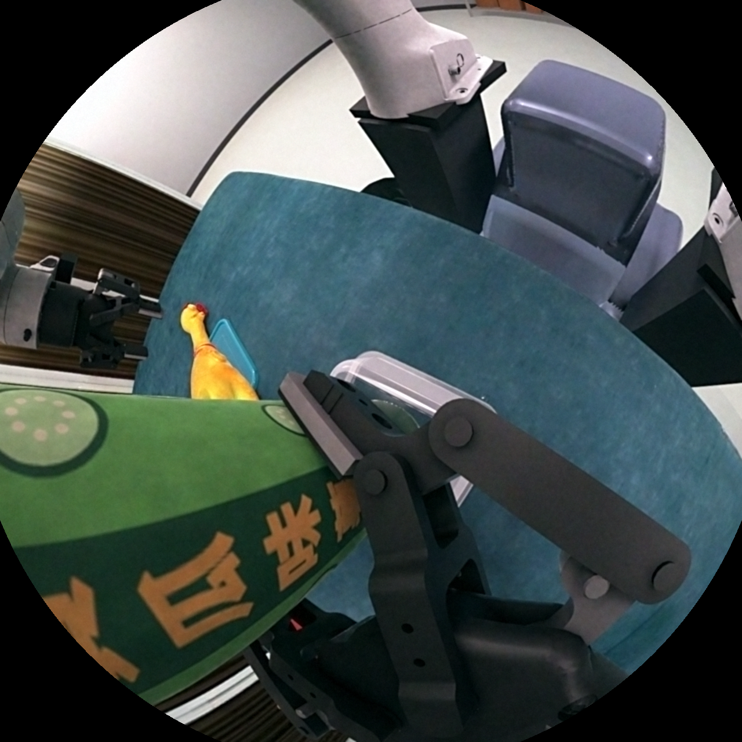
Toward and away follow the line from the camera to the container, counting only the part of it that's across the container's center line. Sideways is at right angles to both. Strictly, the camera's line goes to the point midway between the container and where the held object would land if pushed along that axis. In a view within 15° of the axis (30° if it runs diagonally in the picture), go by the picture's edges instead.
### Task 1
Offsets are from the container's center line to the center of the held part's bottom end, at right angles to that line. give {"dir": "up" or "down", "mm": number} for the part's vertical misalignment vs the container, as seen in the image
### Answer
{"dir": "down", "mm": 1.5}
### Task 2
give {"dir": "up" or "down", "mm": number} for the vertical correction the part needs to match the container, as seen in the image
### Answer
{"dir": "up", "mm": 1.5}
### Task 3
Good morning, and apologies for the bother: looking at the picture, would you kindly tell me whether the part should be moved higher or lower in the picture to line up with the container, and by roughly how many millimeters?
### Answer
Higher, by 1.5 mm
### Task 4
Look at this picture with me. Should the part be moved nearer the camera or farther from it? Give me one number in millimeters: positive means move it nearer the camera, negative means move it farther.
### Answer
-3.6 mm
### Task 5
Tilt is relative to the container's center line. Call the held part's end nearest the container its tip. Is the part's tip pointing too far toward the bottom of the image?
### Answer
No
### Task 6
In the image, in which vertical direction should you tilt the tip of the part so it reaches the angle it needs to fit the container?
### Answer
Down
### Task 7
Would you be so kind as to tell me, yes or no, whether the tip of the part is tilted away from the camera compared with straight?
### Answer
Yes
